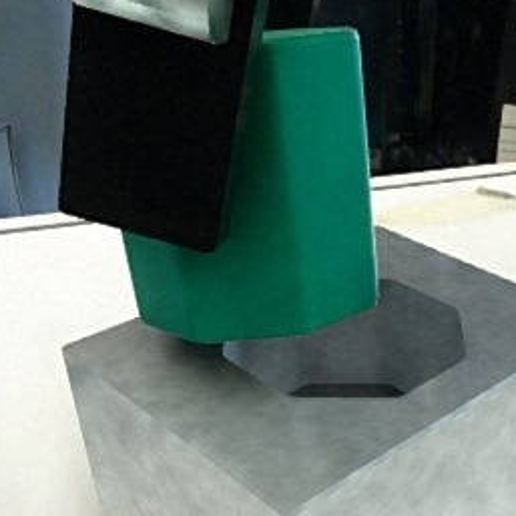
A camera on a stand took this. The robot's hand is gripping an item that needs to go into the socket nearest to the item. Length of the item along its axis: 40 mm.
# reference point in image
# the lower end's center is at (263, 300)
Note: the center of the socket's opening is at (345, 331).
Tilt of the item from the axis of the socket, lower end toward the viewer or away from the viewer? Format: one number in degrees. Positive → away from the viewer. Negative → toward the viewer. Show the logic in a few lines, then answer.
If it were straight, the item would be seen about 62° from end-on
It's seen about 72° from end-on
Its top leans 72 - 62 = 10° away from the viewer, so its lower end points toward the viewer
Answer: -10
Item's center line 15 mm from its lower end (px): (250, 211)
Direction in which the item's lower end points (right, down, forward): [0.07, 0.89, 0.46]
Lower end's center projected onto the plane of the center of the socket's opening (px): (265, 328)
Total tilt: 10°
